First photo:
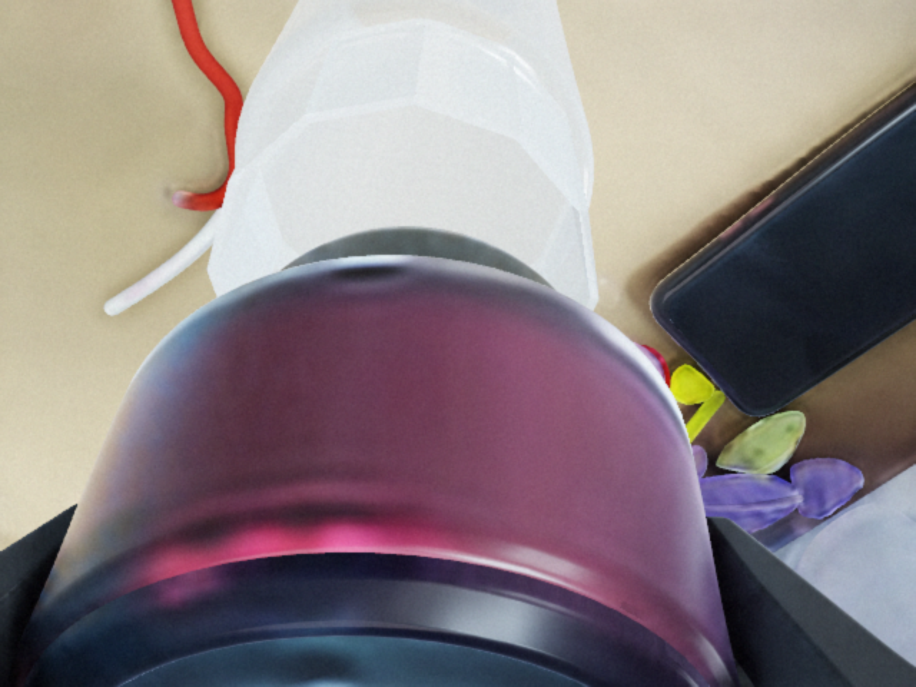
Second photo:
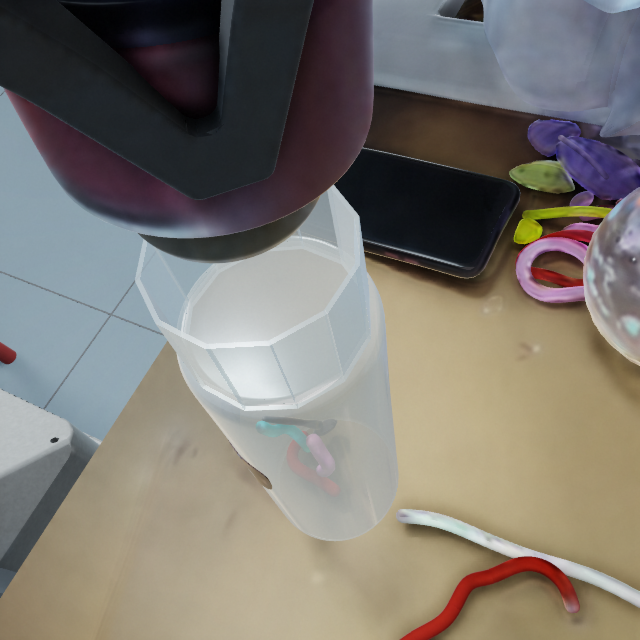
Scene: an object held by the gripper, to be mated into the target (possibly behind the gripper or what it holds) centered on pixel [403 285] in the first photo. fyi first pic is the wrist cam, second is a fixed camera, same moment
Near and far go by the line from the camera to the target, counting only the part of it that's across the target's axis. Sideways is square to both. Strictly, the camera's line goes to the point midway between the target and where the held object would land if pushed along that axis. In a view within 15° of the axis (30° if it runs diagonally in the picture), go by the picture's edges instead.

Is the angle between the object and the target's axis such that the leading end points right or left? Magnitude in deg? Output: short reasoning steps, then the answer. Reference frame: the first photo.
Leading end at [416, 357]
50 mm back along its center line: [388, 668]
If it were straight, that would be at [393, 643]
The difference has a component of 3.0 px left
At about 9.86 px/mm, that's 3.0 / 9.86 = 0.3 mm
Its tail end leans asin(0.3 / 50) = 0° that way
So: 0 degrees

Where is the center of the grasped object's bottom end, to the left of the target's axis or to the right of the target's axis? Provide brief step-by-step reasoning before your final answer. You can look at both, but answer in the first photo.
Leading end at [416, 357], target at [403, 285]
Gap along the axis ≈ 19.5 mm
Pushed straight in, it lands at [421, 287]
Its miss has a component of 18.2 px right
Scale that way ≈ 6.29 px/mm
Offset = 18.2 / 6.29 = 2.9 mm
So: Right

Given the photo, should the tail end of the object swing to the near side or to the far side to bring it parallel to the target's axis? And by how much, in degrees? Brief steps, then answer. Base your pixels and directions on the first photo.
Leading end at [416, 357]
50 mm back along its center line: [388, 668]
If it were straight, that would be at [393, 643]
The difference has a component of 26.6 px to the far side
At about 6.37 px/mm, that's 26.6 / 6.37 = 4.2 mm
Its tail end leans asin(4.2 / 50) = 5° that way, so its leading end points to the near side
So: Near side, 5 degrees
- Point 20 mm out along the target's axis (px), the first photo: [395, 357]
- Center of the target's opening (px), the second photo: [247, 248]
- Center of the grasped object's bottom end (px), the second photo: [226, 190]
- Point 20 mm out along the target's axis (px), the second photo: [227, 197]
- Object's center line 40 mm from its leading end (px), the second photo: [186, 40]
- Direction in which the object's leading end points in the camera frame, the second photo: [0.06, 0.53, 0.85]
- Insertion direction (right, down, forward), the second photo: [0.14, 0.51, 0.85]
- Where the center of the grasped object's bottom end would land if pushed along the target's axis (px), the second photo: [246, 240]

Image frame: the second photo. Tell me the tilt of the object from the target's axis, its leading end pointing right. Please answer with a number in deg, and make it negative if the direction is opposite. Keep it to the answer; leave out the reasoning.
-5

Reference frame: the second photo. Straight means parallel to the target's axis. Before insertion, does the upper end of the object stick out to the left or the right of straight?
right
